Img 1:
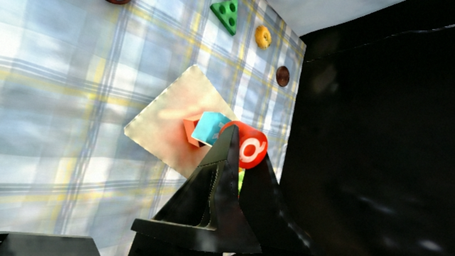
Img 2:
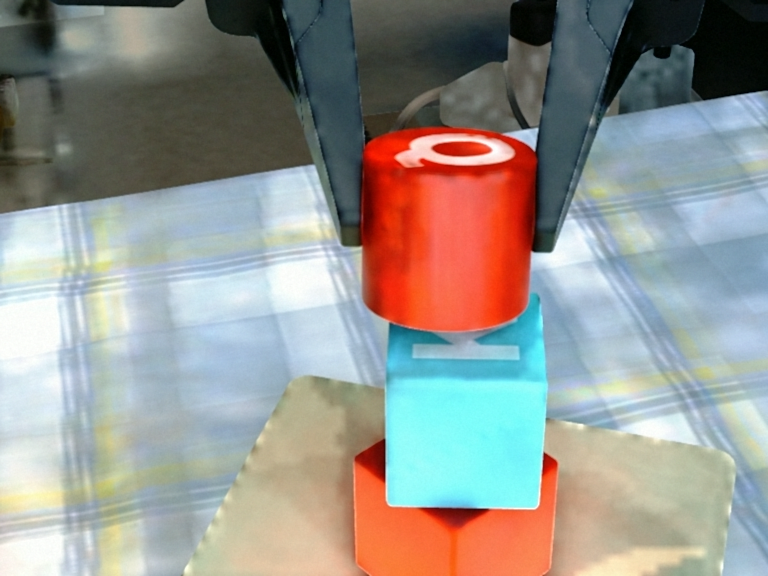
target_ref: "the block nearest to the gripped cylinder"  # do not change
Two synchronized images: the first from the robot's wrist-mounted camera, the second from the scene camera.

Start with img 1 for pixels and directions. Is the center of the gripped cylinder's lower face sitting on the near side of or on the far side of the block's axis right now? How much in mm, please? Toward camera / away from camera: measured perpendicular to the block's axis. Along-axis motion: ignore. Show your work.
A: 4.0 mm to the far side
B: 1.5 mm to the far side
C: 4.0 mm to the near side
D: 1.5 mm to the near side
Img 1: leading end at (232,137), block at (224,134)
Img 2: leading end at (444,299), block at (465,334)
Let g be the gap along the axis, d the offset away from img 1's camera, and s the offset downward in img 1
s ≈ 0.8 mm
In img 1 it looks 7.9 mm out along the axis: 0.59 g + 0.81 d = 7.9
In img 2 it looks 6.2 mm out along the axis: 0.8 g - 0.16 d + 0.58 s = 6.2
Solving: g = 8.0 mm, d = 4.0 mm
Final answer: A

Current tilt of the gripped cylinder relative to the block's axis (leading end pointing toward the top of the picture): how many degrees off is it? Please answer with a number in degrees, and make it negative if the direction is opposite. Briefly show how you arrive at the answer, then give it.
Leading end at (232,137)
20 mm back along its center line: (245,146)
If it were straight, that would be at (248,141)
The difference has a component of 5.5 px toward the bottom of the picture
At about 1.3 px/mm, that's 5.5 / 1.3 = 4.2 mm
Its tail end leans asin(4.2 / 20) = 12° that way, so its leading end points toward the top of the picture
Final answer: 12

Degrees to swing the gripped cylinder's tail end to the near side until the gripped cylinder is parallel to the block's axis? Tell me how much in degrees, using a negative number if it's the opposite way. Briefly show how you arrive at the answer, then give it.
Leading end at (232,137)
20 mm back along its center line: (245,146)
If it were straight, that would be at (248,141)
The difference has a component of 1.3 px to the near side
At about 0.93 px/mm, that's 1.3 / 0.93 = 1.4 mm
Its tail end leans asin(1.4 / 20) = 4° that way, so its leading end points to the far side
Final answer: -4
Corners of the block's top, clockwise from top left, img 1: (220,111), (241,127), (228,154), (204,142)
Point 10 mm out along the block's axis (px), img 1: (231,135)
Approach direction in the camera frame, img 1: [-0.58, -0.11, 0.80]
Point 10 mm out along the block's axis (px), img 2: (466,290)
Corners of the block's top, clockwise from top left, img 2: (389,288), (540,290), (549,385), (384,383)
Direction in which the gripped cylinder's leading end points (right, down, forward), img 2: [-0.02, 0.93, 0.38]
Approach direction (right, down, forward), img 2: [0.01, 0.82, 0.57]
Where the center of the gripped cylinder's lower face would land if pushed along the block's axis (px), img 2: (444,335)
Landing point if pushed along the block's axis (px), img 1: (227,135)

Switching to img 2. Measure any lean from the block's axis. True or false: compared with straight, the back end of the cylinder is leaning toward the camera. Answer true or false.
false
